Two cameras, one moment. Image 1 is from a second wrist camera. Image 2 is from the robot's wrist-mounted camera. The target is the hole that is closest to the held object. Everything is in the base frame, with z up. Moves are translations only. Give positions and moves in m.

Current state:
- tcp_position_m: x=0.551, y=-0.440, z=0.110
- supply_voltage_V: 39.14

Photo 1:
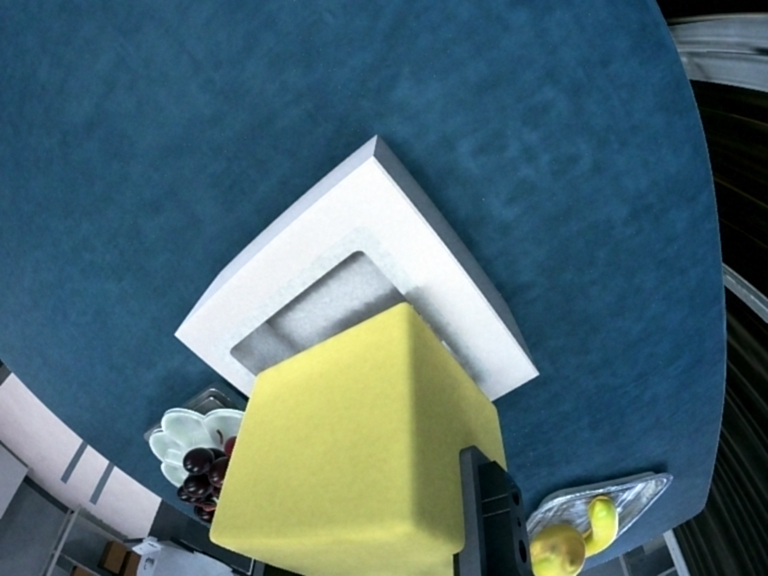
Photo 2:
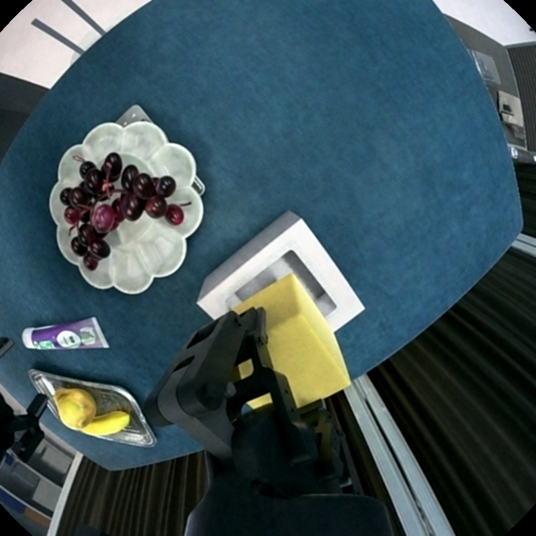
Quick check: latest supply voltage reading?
39.14 V
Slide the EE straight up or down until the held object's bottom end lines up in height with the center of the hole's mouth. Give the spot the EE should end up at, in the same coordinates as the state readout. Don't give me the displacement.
x=0.551, y=-0.440, z=0.100
